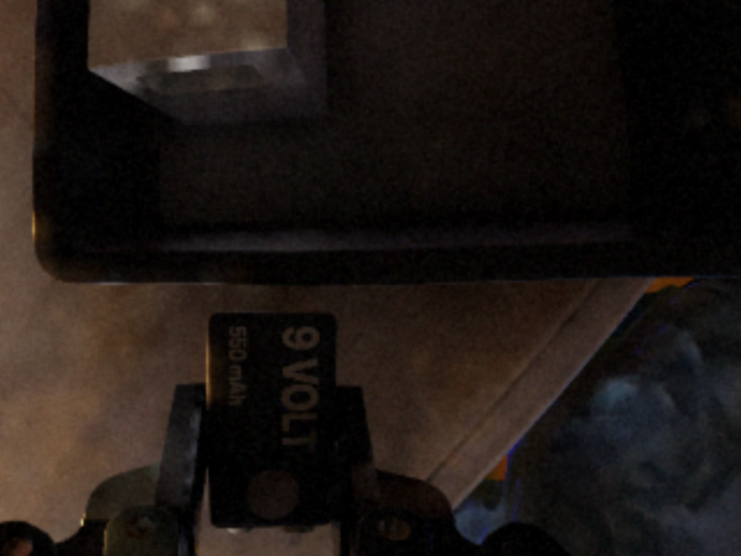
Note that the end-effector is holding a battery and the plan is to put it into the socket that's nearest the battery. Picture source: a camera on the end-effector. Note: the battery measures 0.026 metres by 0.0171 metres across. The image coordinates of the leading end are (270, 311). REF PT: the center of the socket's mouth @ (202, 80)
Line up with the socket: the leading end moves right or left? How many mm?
14 mm left
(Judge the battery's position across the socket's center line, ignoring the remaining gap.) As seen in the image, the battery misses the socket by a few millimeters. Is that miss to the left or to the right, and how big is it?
To the right, 14 mm
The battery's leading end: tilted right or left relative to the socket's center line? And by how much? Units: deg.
1° right
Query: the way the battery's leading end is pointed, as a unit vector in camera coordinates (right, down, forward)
[0.01, -0.99, -0.15]
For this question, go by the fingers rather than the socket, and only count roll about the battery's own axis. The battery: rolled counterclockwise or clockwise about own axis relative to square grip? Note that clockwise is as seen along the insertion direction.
clockwise
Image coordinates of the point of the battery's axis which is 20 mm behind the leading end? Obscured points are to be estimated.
(269, 405)
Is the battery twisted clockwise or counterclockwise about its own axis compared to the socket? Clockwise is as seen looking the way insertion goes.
clockwise
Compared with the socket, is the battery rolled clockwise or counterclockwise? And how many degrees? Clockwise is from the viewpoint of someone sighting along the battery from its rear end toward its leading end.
18° clockwise
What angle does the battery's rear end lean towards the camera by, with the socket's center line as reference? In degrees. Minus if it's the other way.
1
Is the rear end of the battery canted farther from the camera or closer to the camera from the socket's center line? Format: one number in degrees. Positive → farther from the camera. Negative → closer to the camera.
-1
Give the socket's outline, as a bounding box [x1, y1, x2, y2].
[132, 64, 269, 95]
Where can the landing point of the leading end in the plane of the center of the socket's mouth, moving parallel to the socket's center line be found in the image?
(267, 65)
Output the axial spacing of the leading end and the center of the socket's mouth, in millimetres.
52
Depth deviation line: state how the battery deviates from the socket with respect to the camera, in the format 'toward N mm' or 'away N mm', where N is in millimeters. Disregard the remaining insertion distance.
toward 11 mm
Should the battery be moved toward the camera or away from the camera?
away from the camera
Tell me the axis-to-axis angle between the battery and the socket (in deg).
1
